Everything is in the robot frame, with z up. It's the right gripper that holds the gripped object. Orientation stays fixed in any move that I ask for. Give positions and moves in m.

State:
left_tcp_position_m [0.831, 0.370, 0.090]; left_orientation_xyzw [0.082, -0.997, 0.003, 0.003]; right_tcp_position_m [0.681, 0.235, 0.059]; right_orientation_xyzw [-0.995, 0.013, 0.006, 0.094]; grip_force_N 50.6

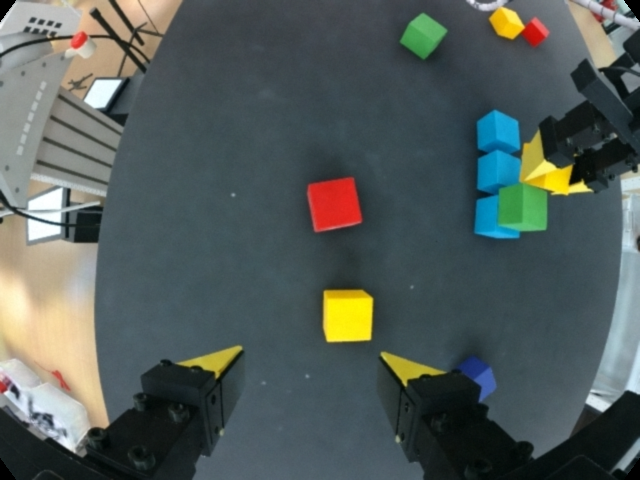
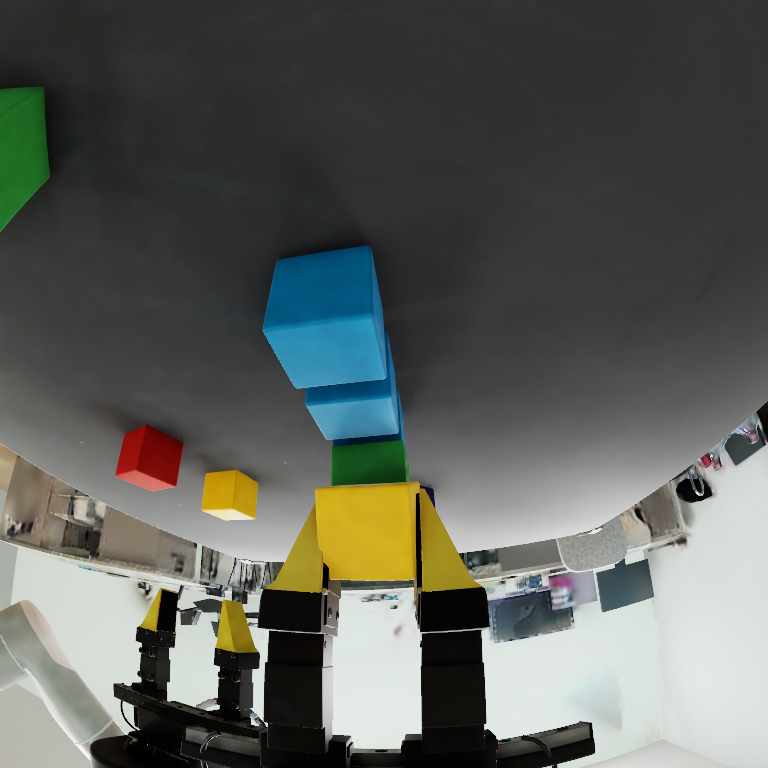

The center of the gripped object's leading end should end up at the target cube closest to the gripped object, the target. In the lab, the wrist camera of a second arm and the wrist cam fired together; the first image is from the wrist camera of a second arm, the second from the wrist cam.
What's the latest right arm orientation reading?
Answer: [-0.995, 0.013, 0.006, 0.094]
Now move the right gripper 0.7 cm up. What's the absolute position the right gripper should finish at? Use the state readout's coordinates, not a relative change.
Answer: [0.681, 0.235, 0.066]
